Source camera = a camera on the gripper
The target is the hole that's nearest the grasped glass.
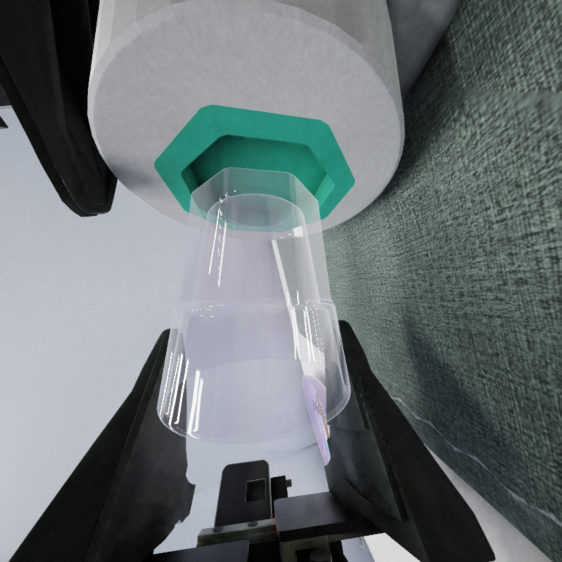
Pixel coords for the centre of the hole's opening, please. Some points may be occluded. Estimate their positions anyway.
(261, 198)
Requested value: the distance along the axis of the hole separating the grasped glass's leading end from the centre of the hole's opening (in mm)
2 mm
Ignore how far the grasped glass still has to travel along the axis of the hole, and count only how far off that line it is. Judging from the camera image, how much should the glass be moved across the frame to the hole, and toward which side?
2 mm toward the right
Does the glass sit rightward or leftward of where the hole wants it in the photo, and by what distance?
Leftward, 2 mm
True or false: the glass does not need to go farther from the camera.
True
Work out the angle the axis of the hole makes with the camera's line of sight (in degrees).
58 degrees
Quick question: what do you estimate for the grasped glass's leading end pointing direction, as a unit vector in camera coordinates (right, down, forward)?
[-0.03, -0.99, 0.14]
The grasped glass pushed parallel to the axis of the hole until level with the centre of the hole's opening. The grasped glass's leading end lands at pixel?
(257, 206)
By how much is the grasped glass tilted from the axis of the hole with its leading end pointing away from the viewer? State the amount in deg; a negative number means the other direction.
1
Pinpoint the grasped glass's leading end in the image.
(257, 210)
